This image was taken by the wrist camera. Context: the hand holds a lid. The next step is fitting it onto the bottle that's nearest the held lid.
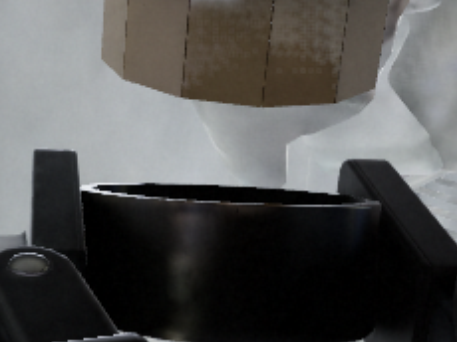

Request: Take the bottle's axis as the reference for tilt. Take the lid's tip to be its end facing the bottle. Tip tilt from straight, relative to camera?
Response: 19.1° away from the camera.

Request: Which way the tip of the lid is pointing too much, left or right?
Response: It points too much to the left.

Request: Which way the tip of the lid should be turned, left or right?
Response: It should be turned to the right.
